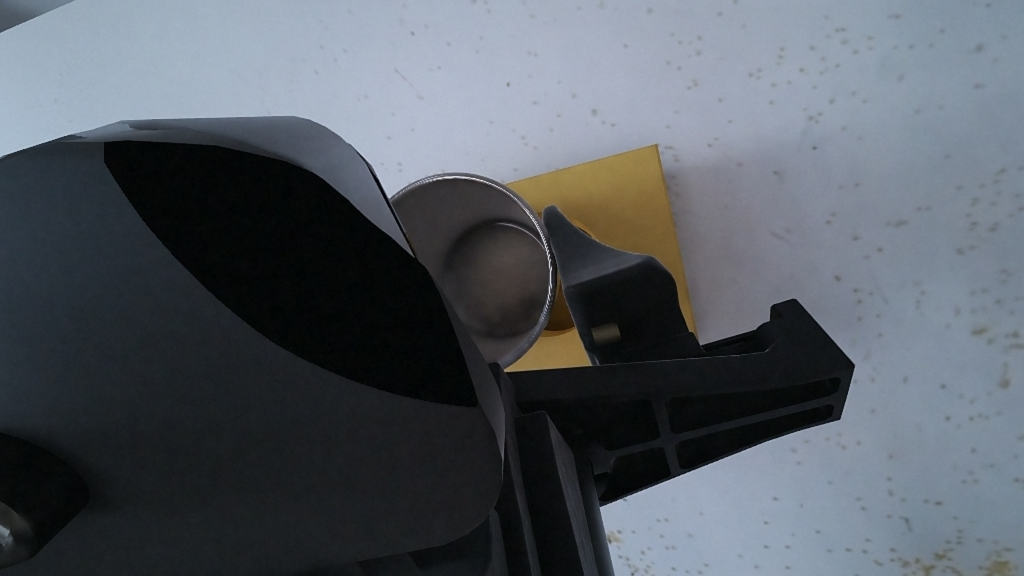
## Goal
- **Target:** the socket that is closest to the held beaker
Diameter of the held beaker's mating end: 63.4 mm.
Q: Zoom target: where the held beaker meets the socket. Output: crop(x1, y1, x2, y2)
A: crop(410, 150, 720, 460)
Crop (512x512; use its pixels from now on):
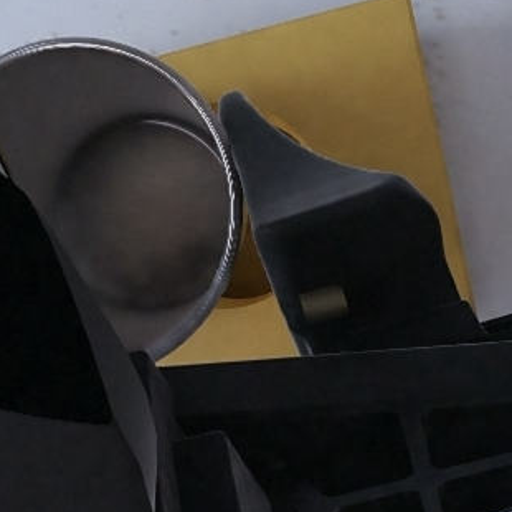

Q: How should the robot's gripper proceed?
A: Swing the held beaker's tail end 4° left, pivoting on its leading end. Shift the held beaker 0.022 m right and 0.002 m toward the top of the picture. Then guide it straight in.

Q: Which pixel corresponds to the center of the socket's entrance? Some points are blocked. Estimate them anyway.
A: (220, 205)

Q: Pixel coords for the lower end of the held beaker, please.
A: (148, 212)

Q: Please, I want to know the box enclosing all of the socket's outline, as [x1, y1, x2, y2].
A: [121, 102, 326, 308]

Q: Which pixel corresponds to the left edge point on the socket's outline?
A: (121, 206)

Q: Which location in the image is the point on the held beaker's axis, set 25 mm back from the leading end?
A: (130, 211)

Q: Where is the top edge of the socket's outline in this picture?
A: (220, 102)

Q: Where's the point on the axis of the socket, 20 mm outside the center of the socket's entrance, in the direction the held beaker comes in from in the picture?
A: (208, 203)

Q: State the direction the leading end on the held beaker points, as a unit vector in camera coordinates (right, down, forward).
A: [0.17, -0.02, 0.98]

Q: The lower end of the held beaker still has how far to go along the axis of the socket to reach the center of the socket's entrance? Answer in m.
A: Can't tell exactly when looking along the axis: roughly 0.000 to 0.016 m. A look from the side would help.

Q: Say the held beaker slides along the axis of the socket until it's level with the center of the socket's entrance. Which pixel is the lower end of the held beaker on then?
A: (150, 212)

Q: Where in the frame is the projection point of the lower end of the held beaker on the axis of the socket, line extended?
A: (218, 205)
